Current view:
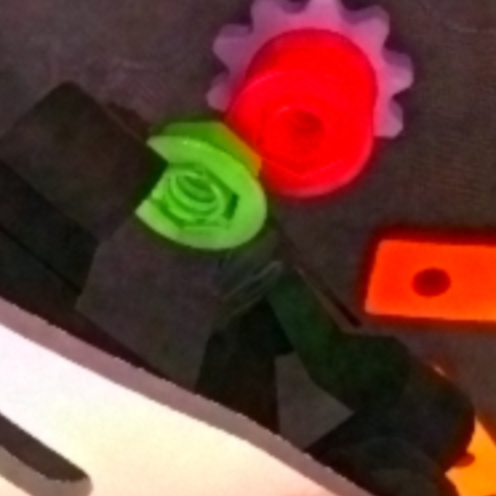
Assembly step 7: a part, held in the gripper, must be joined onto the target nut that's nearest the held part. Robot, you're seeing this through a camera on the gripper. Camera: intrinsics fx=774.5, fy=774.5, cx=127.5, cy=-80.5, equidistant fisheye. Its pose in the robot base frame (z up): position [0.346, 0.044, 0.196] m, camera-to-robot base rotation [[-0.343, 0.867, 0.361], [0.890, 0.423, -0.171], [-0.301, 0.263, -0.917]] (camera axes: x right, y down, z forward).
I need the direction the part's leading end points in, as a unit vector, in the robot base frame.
[-0.20, 0.04, -0.98]
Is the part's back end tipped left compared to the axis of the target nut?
yes
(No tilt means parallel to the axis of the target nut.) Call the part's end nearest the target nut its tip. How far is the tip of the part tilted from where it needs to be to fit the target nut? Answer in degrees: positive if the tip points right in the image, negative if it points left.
+4.3°
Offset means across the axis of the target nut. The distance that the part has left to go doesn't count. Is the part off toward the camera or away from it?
away
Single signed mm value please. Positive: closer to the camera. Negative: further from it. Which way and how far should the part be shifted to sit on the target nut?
12.1
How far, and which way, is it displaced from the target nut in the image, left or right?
18.1 mm left
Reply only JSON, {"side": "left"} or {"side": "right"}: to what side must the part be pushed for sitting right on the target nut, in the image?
{"side": "right"}
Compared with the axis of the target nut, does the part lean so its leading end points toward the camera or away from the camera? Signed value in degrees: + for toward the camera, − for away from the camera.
10.7
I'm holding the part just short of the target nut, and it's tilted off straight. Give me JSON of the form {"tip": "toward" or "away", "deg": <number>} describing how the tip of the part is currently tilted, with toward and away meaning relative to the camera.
{"tip": "toward", "deg": 10.7}
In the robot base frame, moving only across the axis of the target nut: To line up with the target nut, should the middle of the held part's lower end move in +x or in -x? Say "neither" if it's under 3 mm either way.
-x
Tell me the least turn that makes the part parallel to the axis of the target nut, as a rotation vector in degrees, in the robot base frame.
[-2, -11, 0]
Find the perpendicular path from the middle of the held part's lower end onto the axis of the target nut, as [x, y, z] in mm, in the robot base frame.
[-15.3, 15.5, 0.0]
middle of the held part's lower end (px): (208, 161)
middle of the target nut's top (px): (297, 136)
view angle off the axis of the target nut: 31.5°
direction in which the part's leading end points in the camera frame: [0.40, -0.41, 0.82]
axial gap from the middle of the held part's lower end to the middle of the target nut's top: 2.5 mm
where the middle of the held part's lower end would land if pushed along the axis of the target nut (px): (210, 156)
